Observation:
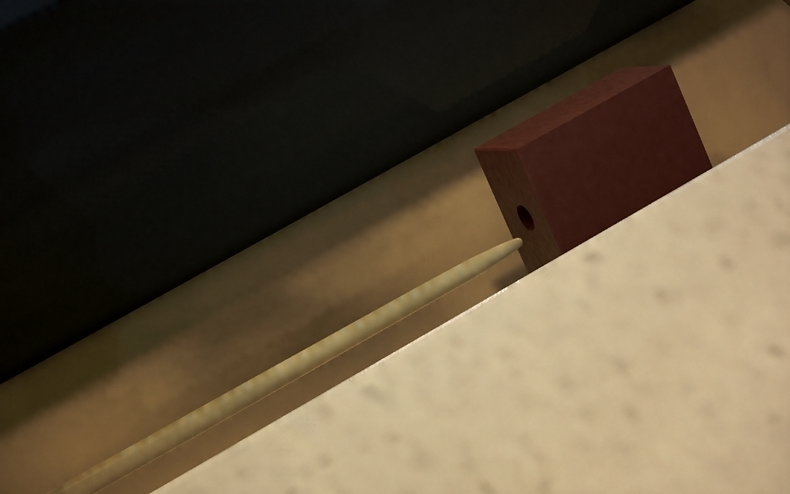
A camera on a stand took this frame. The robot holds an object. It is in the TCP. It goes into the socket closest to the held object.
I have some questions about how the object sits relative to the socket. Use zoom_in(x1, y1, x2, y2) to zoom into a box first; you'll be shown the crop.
zoom_in(450, 190, 570, 310)
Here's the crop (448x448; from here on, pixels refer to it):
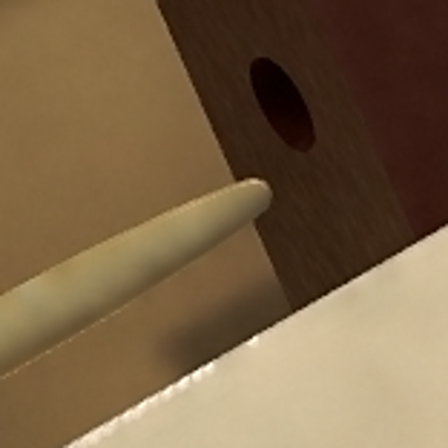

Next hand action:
Shift the object 4.8 mm up in the image. Then guide it straight in.

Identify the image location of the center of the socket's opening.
(282, 104)

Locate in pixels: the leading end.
(266, 189)

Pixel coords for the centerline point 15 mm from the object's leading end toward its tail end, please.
(101, 281)

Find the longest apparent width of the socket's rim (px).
106 px

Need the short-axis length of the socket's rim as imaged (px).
42 px

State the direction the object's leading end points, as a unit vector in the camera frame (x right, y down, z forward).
[0.83, -0.45, 0.34]

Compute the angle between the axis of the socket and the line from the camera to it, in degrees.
67°

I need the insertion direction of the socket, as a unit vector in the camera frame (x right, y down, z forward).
[0.82, -0.46, 0.34]

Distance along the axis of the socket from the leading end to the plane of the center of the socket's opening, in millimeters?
4.5 mm

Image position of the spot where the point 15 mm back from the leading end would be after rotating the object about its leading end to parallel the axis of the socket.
(101, 282)

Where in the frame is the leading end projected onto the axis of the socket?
(233, 132)

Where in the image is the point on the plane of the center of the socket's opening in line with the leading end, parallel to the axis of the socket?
(314, 161)
